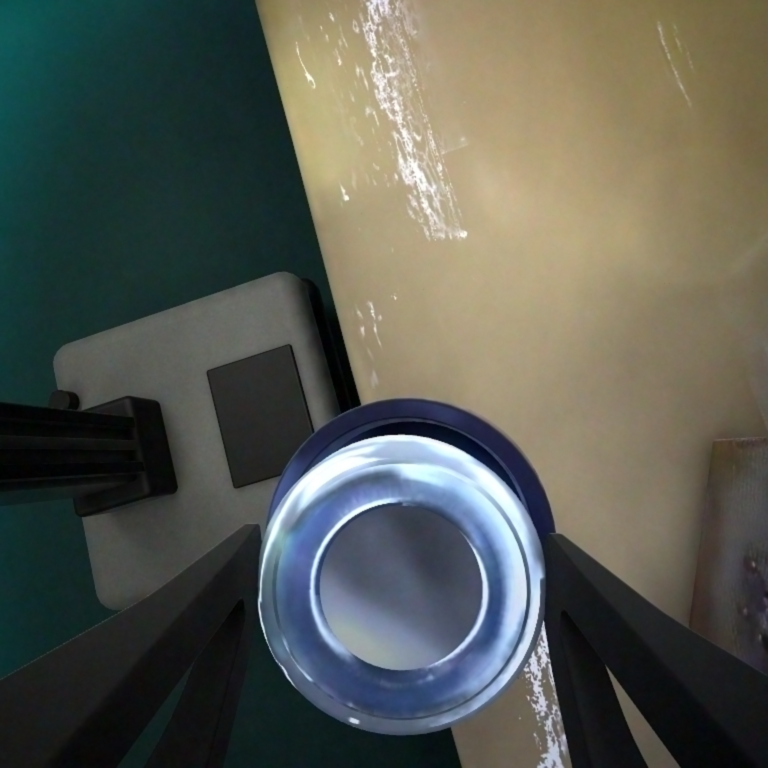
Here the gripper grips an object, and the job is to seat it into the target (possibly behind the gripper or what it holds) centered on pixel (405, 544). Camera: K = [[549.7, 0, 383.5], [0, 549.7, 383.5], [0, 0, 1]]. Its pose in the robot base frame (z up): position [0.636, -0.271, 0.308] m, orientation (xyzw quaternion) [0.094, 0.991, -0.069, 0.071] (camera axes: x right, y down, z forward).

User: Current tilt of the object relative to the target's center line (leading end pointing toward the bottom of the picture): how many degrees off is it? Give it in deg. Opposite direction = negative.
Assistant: -5

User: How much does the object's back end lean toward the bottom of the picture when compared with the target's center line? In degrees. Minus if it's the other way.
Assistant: 5
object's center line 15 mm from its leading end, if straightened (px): (391, 581)

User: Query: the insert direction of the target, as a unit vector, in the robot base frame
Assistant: [0.00, 0.00, -1.00]
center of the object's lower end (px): (400, 566)

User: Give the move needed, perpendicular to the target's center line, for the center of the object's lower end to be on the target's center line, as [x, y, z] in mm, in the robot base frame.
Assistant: [-0.8, -3.4, 0.0]

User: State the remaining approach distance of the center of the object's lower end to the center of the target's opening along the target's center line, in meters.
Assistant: Can't tell exactly when looking along the axis: roughly 0.005 to 0.020 m. A look from the side would help.
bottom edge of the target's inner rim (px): (405, 680)
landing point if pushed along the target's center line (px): (404, 559)

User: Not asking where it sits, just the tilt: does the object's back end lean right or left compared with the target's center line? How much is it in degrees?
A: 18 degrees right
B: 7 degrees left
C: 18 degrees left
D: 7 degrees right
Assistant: D

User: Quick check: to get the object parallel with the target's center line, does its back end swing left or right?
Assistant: left

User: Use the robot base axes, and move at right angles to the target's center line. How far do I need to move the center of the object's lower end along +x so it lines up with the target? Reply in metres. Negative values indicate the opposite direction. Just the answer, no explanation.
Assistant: -0.001

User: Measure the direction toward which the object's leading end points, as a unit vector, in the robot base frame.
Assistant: [0.11, -0.11, -0.99]
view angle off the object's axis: 16 degrees
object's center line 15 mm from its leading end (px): (400, 588)

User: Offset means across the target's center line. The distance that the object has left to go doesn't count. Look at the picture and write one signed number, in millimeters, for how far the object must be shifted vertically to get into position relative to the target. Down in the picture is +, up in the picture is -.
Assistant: -4 mm

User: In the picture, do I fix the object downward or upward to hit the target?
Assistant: Fix it upward in the picture.
